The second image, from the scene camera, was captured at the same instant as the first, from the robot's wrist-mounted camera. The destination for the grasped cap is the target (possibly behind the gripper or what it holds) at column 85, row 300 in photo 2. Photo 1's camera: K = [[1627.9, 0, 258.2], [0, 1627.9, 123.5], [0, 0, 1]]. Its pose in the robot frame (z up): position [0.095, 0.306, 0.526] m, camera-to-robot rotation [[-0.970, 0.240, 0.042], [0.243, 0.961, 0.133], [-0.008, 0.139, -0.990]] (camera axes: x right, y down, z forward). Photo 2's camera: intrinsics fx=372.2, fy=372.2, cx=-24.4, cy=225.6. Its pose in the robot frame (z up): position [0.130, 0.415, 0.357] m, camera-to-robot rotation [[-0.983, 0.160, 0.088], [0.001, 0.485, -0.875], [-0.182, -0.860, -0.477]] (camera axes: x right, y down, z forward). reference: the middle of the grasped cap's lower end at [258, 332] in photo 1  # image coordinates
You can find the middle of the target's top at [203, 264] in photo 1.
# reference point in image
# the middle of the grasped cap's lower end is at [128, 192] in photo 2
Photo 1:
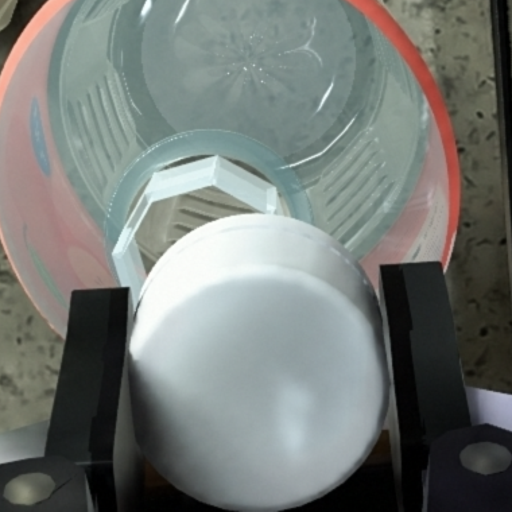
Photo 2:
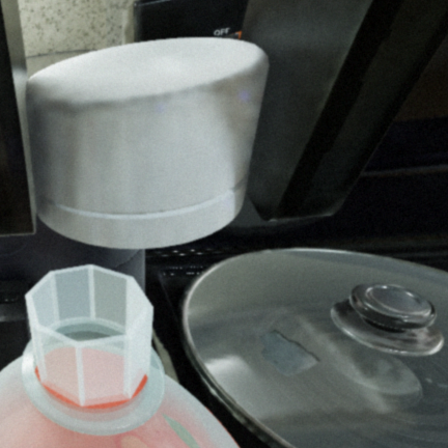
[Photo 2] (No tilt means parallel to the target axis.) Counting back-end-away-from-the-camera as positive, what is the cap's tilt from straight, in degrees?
-4 degrees

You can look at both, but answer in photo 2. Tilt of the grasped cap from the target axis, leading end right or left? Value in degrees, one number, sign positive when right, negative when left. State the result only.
1
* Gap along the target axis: 0.0259 m
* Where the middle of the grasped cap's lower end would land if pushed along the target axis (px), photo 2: [126, 310]
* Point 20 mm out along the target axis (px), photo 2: [80, 217]

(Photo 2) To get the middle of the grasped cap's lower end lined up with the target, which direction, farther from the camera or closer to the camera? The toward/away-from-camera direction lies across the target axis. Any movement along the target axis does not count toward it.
Farther
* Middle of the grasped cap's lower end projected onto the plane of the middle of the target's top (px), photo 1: [259, 283]
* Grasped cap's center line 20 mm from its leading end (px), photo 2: [128, 66]
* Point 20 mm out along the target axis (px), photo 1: [197, 299]
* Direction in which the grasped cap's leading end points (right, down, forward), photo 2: [0.22, 0.82, 0.53]
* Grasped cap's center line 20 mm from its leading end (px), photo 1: [253, 392]
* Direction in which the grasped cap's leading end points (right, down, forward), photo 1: [0.03, -0.21, 0.98]
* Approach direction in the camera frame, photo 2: [0.18, 0.86, 0.48]
